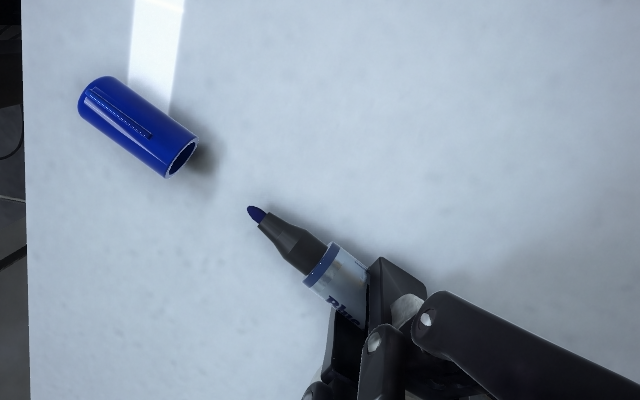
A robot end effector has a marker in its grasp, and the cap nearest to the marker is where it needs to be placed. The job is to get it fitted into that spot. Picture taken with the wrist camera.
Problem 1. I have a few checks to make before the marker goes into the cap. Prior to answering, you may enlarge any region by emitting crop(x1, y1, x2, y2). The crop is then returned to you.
crop(120, 90, 310, 280)
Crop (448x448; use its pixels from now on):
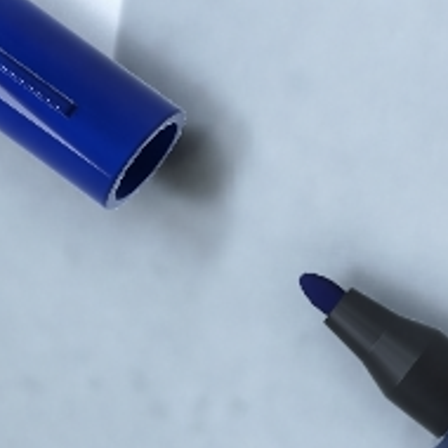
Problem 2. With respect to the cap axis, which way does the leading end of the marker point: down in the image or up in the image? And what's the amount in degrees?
up, 2 deg
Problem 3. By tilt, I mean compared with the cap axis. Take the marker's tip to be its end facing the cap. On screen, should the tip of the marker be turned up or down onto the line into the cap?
down
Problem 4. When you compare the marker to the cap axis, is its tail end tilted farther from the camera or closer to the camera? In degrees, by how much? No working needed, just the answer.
closer, 4 deg
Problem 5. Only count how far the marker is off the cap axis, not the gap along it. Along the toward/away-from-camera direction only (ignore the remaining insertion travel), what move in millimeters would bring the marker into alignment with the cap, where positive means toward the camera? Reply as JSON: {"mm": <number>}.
{"mm": 3.5}
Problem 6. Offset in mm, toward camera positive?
-3.5 mm
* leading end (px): (300, 275)
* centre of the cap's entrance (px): (146, 161)
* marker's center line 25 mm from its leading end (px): (433, 379)
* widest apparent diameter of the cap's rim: 96 px
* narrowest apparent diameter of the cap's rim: 22 px
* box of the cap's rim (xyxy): [114, 122, 177, 199]
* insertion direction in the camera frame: [-0.80, -0.60, -0.10]
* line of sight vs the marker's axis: 84 deg
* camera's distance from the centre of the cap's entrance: 14.6 cm
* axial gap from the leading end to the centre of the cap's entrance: 26.8 mm
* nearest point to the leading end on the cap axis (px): (300, 273)
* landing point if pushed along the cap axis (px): (150, 165)
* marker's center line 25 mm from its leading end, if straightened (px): (435, 374)
